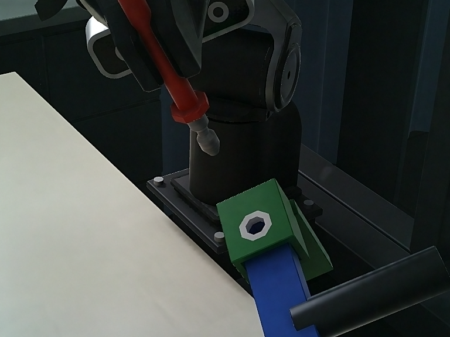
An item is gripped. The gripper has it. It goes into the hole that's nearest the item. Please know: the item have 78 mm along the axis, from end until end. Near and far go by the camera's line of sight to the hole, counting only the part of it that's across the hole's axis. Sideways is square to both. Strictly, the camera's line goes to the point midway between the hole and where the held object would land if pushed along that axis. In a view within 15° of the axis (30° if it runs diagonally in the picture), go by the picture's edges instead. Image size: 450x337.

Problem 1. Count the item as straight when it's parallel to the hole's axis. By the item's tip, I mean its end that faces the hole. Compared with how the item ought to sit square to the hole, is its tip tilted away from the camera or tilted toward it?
Toward it

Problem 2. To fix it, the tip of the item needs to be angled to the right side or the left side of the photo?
It needs to be angled to the right side.

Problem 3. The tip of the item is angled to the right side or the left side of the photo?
It is angled to the left side.

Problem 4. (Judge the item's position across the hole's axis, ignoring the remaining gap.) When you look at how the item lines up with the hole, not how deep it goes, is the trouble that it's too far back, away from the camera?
Yes

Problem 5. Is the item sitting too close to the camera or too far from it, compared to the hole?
Too far
